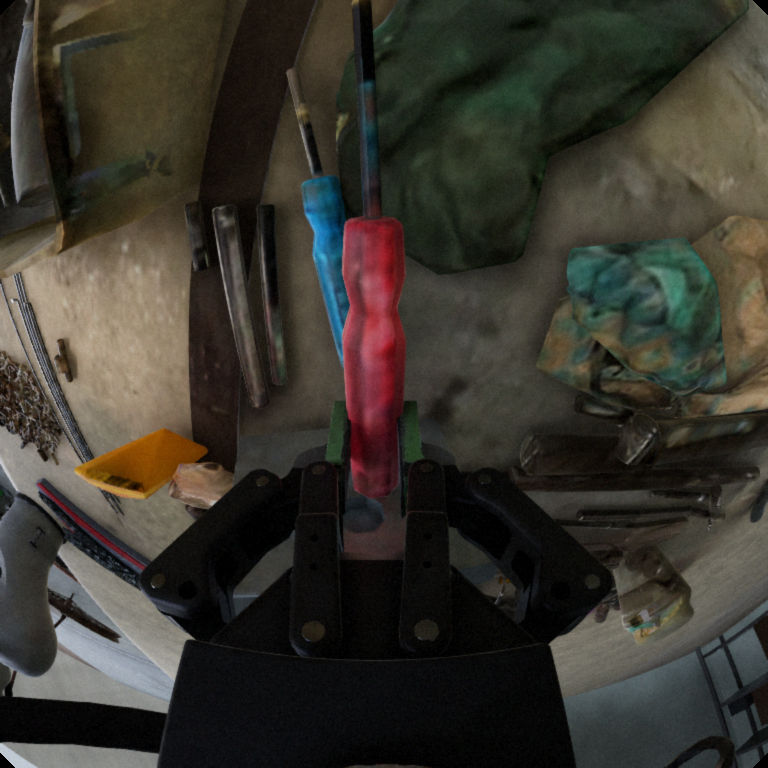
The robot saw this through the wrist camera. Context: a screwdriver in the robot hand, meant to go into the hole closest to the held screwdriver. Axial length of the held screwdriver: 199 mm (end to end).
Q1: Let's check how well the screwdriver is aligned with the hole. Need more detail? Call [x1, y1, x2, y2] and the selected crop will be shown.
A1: [180, 310, 470, 600]
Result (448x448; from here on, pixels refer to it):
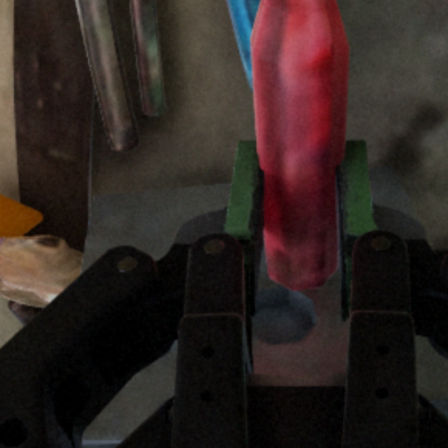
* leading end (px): (301, 266)
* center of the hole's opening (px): (279, 315)
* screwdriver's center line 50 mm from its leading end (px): (298, 145)
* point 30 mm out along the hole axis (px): (275, 253)
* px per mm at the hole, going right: 3.0
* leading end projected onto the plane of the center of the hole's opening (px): (302, 296)
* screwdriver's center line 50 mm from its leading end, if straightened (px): (301, 139)
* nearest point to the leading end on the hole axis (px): (277, 285)
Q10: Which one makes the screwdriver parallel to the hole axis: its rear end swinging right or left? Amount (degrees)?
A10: right, 0.8°
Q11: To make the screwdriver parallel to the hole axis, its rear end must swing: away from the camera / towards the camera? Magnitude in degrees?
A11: away, 3.0°
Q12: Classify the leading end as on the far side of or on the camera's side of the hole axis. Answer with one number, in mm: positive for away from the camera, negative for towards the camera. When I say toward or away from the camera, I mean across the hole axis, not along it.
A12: 7.7
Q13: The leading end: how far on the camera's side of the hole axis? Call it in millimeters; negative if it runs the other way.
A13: -7.7
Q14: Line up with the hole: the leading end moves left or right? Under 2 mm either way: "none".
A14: left
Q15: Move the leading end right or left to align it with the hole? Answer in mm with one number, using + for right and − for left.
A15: -7.9
